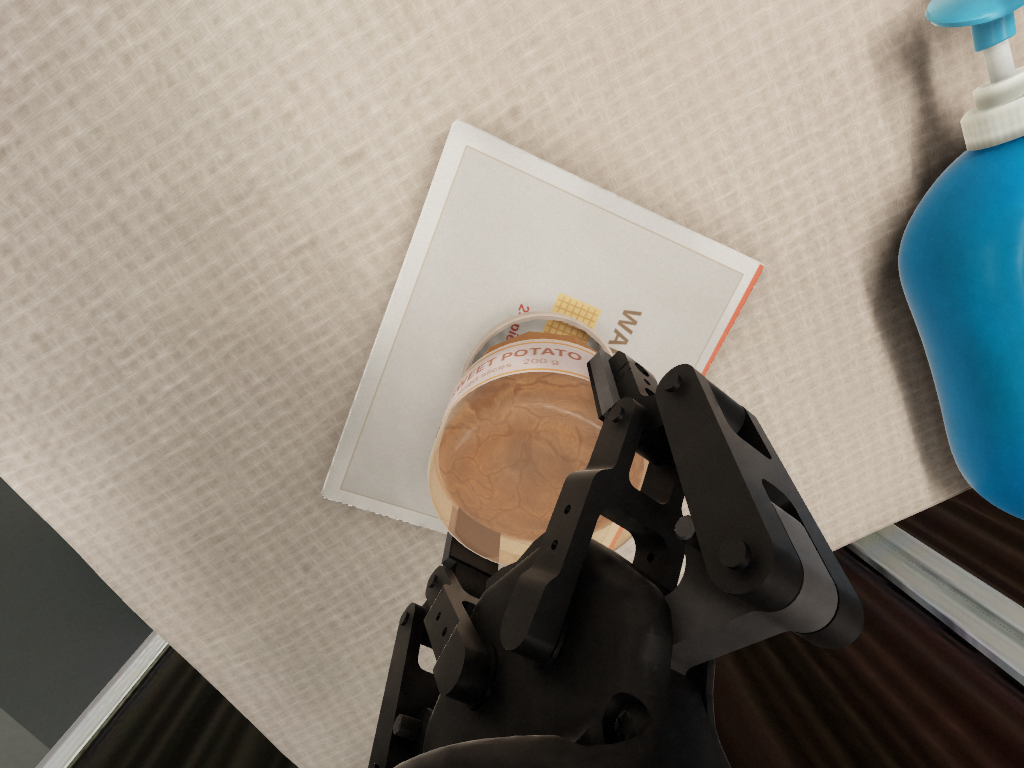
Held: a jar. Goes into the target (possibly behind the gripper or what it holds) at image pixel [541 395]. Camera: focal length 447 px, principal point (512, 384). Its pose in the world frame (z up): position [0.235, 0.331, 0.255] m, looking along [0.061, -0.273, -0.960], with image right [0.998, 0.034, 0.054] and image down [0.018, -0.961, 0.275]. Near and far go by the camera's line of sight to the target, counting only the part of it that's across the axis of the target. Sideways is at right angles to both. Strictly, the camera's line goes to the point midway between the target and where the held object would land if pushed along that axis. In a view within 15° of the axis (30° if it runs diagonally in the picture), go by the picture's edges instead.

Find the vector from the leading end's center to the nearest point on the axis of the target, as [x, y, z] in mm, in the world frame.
[1.0, 0.1, 0.0]
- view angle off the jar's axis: 32 deg
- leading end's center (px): (542, 405)

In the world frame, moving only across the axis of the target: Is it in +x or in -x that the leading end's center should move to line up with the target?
+x

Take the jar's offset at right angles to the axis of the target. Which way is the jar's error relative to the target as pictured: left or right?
Left

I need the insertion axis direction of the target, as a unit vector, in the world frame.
[0.00, 0.00, -1.00]
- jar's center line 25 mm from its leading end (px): (540, 436)
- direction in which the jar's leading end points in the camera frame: [0.09, -0.50, 0.86]

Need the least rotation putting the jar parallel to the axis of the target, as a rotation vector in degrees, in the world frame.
[-14, 7, 0]
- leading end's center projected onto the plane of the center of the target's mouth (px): (538, 396)

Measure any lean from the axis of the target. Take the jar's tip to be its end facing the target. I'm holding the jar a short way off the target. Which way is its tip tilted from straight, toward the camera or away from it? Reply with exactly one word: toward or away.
toward

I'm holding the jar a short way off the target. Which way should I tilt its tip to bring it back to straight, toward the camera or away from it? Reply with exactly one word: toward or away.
away

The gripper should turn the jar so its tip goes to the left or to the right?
So the tip goes to the left.
